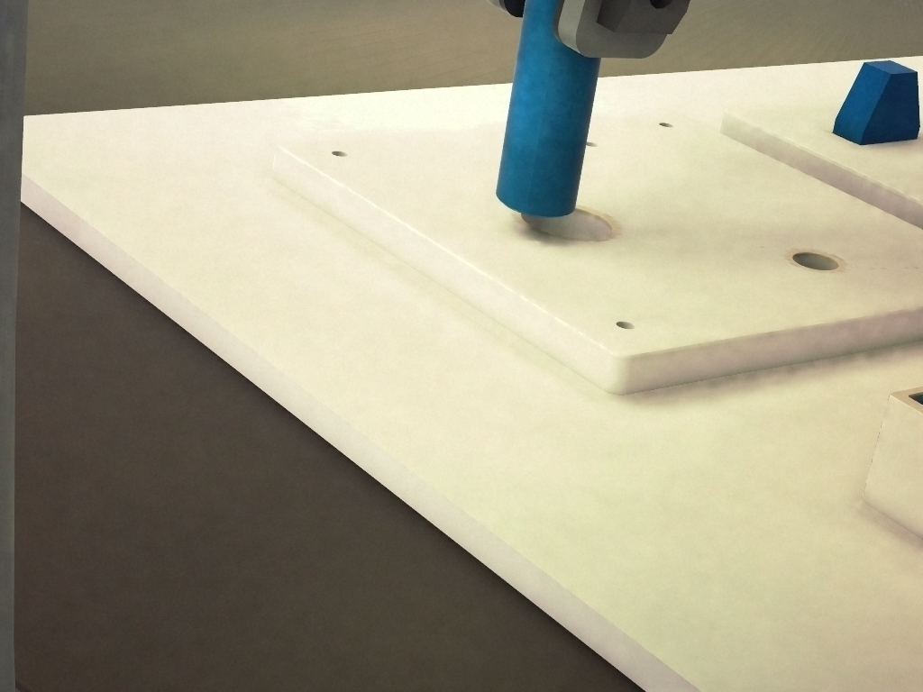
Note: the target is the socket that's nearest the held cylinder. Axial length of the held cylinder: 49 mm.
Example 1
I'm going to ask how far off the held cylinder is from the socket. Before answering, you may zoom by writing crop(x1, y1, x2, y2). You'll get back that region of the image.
crop(350, 0, 650, 300)
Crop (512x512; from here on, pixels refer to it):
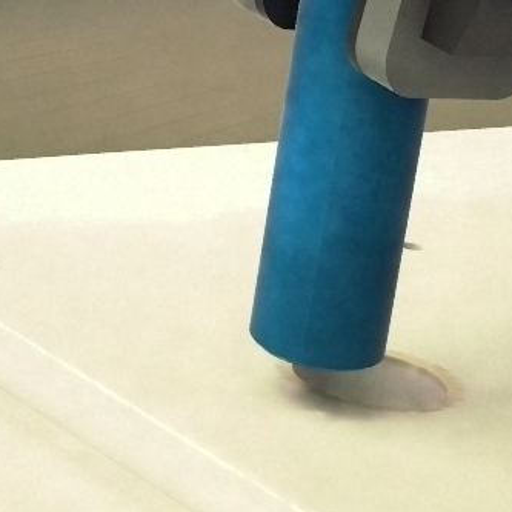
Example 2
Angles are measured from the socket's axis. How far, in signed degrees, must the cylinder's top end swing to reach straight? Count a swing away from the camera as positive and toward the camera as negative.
+1.9°
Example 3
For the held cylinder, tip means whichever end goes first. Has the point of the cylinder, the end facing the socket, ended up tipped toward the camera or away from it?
Away from it
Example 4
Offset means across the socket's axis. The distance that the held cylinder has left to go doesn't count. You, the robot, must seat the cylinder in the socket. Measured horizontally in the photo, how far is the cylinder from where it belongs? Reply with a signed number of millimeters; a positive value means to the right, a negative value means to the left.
-6.7 mm
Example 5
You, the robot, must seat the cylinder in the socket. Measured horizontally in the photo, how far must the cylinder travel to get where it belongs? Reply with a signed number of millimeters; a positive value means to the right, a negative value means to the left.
+6.7 mm
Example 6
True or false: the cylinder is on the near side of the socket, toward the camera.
True
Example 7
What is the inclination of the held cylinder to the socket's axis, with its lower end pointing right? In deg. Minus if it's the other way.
0.1
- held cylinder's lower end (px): [315, 347]
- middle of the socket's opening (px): [370, 376]
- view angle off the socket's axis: 70.9 degrees
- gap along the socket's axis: 5.7 mm
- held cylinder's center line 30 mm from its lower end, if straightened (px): [360, 87]
